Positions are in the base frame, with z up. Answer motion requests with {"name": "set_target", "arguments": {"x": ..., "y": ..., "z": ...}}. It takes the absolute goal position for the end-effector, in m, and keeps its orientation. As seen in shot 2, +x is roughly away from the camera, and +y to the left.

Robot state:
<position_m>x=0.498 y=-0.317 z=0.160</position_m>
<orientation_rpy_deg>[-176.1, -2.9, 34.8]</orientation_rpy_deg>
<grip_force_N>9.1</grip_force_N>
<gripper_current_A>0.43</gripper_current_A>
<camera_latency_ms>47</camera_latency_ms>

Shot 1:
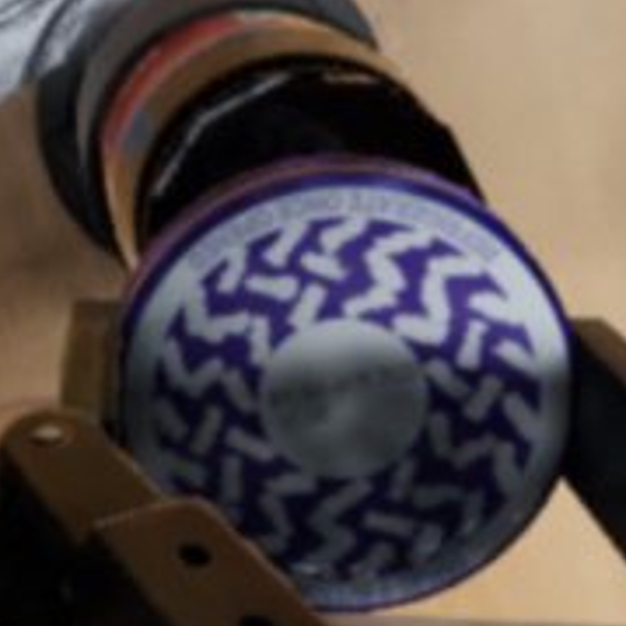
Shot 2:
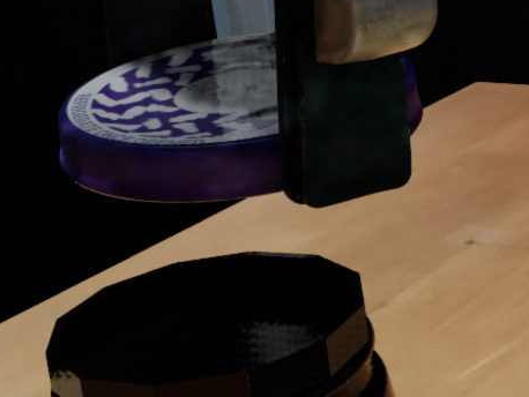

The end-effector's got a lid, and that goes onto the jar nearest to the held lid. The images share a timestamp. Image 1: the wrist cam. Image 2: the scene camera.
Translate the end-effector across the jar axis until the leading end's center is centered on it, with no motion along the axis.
{"name": "set_target", "arguments": {"x": 0.497, "y": -0.306, "z": 0.160}}
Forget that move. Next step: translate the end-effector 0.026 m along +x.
{"name": "set_target", "arguments": {"x": 0.524, "y": -0.317, "z": 0.160}}
